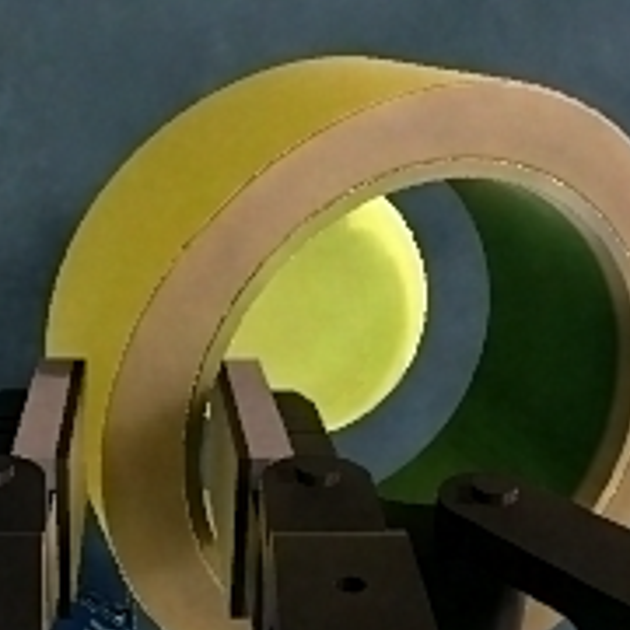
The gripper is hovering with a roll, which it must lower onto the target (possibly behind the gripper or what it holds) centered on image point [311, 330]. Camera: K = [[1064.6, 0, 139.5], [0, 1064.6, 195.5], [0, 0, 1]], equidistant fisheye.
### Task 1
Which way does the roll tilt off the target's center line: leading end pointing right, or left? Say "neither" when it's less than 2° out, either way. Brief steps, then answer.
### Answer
Leading end at (319, 327)
30 mm back along its center line: (388, 381)
If it were straight, that would be at (356, 369)
The difference has a component of 33.6 px right
At about 5.85 px/mm, that's 33.6 / 5.85 = 5.7 mm
Its tail end leans asin(5.7 / 30) = 11° that way, so its leading end points left
Final answer: left

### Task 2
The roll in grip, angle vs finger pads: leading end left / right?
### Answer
left

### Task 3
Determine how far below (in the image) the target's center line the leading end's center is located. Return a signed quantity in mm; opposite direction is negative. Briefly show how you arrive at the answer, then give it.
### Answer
Leading end at (319, 327), target at (311, 330)
Gap along the axis ≈ 11.4 mm
Pushed straight on, it lands at (307, 314)
Its miss has a component of 15.5 px toward the top of the picture
Scale that way ≈ 4.84 px/mm
Offset = 15.5 / 4.84 = 3.2 mm
Final answer: -3.2

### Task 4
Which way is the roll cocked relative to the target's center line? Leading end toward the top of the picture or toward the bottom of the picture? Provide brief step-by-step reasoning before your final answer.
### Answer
Leading end at (319, 327)
30 mm back along its center line: (388, 381)
If it were straight, that would be at (356, 369)
The difference has a component of 13.9 px toward the bottom of the picture
At about 5.84 px/mm, that's 13.9 / 5.84 = 2.4 mm
Its tail end leans asin(2.4 / 30) = 5° that way, so its leading end points toward the top of the picture
Final answer: up

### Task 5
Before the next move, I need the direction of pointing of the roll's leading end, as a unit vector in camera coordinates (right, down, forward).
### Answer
[-0.23, -0.18, 0.96]
